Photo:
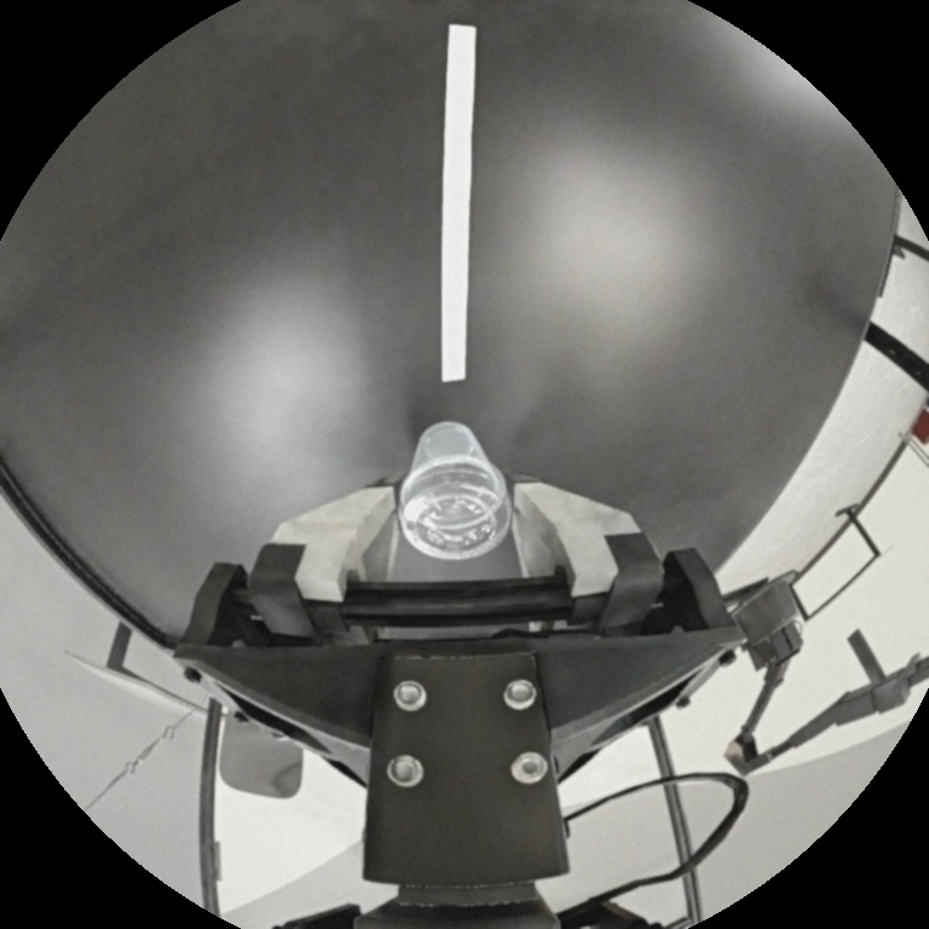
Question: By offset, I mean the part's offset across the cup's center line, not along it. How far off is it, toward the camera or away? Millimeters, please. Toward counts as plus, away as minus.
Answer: -4.8 mm
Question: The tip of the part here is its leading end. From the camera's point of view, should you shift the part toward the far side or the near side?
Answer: The near side
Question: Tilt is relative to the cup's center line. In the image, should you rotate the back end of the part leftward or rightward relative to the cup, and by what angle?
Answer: Rightward, 4°
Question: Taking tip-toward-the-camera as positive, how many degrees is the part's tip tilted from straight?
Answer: -6 degrees
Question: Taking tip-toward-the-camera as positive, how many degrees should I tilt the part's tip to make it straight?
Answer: 6 degrees
